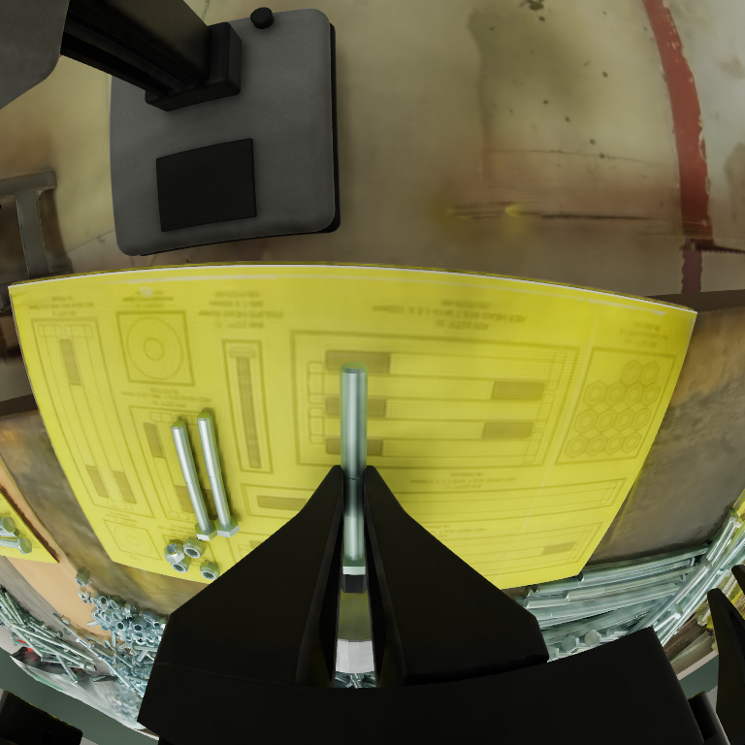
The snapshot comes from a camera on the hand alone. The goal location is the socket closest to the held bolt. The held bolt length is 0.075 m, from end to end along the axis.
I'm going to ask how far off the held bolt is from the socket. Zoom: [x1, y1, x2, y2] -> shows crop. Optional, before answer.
[210, 430, 470, 690]
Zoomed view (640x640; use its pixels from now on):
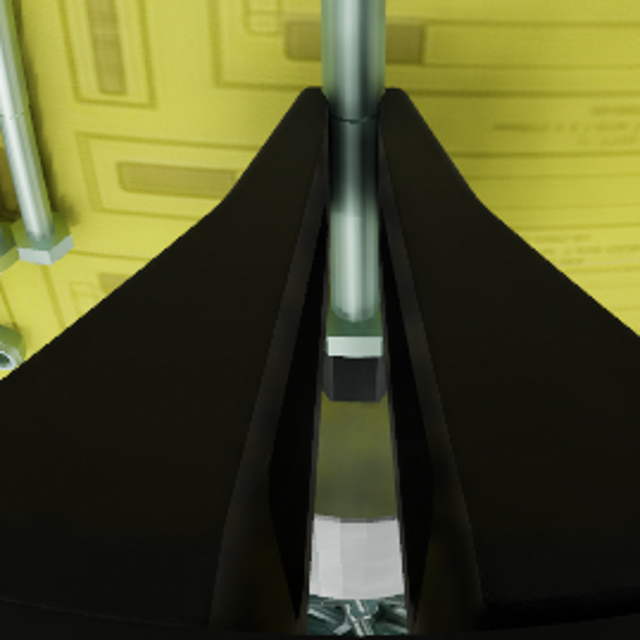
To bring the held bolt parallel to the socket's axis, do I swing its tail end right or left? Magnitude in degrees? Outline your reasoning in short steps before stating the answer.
Leading end at (355, 327)
50 mm back along its center line: (353, 46)
If it were straight, that would be at (360, 68)
The difference has a component of 8.3 px left
At about 8.65 px/mm, that's 8.3 / 8.65 = 1.0 mm
Its tail end leans asin(1.0 / 50) = 1° that way, so its leading end points right
Answer: 1° right
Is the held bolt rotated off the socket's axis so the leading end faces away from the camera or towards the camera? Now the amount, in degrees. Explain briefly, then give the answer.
If it were straight, the held bolt would be seen about 36° from end-on
It's seen about 41° from end-on
Its tail end leans 41 - 36 = 5° away from the camera, so its leading end points towards the camera
Answer: 5° towards
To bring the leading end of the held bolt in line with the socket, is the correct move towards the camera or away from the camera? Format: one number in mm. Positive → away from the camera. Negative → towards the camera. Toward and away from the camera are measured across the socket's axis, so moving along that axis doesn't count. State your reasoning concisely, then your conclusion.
Leading end at (355, 327), socket at (355, 368)
Gap along the axis ≈ 20.0 mm
Pushed straight in, it lands at (354, 394)
Its miss has a component of 26.0 px towards the camera
Scale that way ≈ 4.84 px/mm
Offset = 26.0 / 4.84 = 5.4 mm
Answer: 5.4
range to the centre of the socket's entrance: 15.8 cm
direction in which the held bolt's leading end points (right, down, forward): [-0.02, 0.94, 0.33]
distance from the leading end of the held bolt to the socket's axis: 5.4 mm
